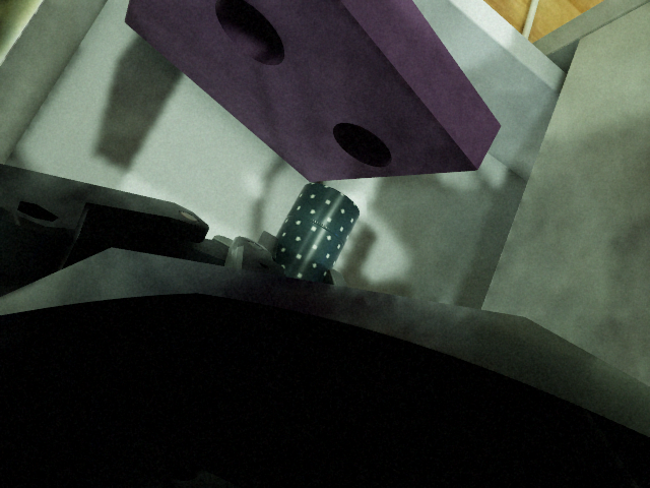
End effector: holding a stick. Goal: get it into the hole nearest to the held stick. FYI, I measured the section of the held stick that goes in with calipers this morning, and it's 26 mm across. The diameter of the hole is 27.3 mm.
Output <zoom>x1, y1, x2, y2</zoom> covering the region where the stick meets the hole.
<zoom>230, 90, 440, 300</zoom>
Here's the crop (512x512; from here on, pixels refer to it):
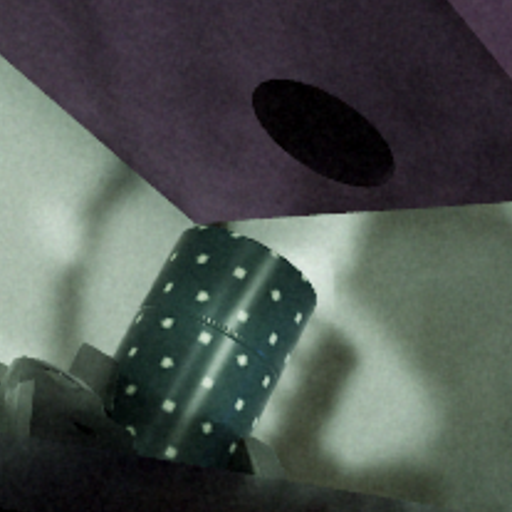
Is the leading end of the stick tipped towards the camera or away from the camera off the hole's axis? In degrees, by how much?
4 deg away
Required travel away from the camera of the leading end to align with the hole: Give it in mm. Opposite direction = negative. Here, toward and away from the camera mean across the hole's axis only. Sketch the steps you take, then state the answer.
Leading end at [249, 269], hole at [322, 135]
Gap along the axis ≈ 24.9 mm
Pushed straight in, it lands at [320, 152]
Its miss has a component of 14.3 px away from the camera
Scale that way ≈ 2.64 px/mm
Offset = 14.3 / 2.64 = 5.4 mm
Answer: -5.4
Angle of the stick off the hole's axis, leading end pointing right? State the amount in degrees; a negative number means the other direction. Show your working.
Leading end at [249, 269]
30 mm back along its center line: [168, 425]
If it were straight, that would be at [156, 420]
The difference has a component of 13.0 px right
At about 6.21 px/mm, that's 13.0 / 6.21 = 2.1 mm
Its rear end leans asin(2.1 / 30) = 4° that way, so its leading end points left
Answer: -4
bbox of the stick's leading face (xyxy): [180, 223, 318, 310]
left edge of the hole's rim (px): [253, 91]
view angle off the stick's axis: 69 deg
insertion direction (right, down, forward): [0.51, -0.84, 0.21]
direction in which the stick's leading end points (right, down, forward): [0.43, -0.86, 0.27]
